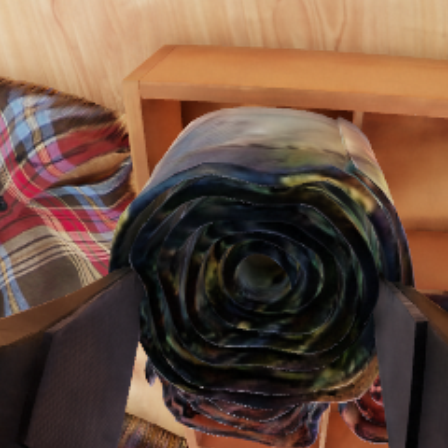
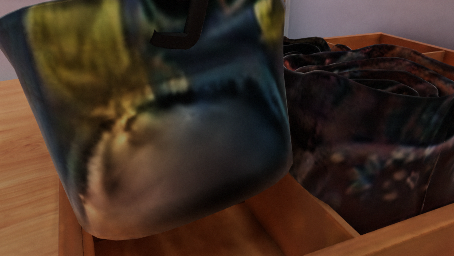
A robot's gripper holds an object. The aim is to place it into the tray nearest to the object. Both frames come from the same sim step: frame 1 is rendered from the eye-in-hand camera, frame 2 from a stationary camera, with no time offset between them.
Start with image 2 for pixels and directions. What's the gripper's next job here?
Tilt the object's rear end 10° to the right and 3° toward the viewer, pivoting on its leading end. Move the object 5.8 mm to the right and 10.8 mm toward the viewer. Then guide it straight in.
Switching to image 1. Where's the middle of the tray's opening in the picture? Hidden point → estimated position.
[246, 197]
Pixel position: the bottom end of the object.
[272, 209]
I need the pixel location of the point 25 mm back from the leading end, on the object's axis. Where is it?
[268, 242]
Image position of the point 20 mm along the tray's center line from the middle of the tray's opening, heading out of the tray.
[235, 227]
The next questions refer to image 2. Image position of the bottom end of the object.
[178, 159]
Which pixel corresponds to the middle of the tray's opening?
[196, 197]
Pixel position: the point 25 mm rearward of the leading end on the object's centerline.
[163, 99]
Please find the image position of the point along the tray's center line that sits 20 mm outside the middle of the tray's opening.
[194, 150]
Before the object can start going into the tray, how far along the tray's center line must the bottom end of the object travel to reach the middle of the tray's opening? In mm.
10.3 mm
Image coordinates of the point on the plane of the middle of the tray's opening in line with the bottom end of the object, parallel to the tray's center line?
[180, 181]
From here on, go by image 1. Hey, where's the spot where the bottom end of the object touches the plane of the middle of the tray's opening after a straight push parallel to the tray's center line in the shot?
[276, 194]
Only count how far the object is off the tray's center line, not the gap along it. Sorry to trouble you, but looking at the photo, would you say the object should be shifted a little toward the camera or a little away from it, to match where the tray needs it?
away
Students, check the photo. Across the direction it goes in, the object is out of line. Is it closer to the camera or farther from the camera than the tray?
Closer
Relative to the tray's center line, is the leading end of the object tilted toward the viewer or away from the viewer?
Away
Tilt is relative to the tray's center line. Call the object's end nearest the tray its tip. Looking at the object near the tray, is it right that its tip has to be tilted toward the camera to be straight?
Yes
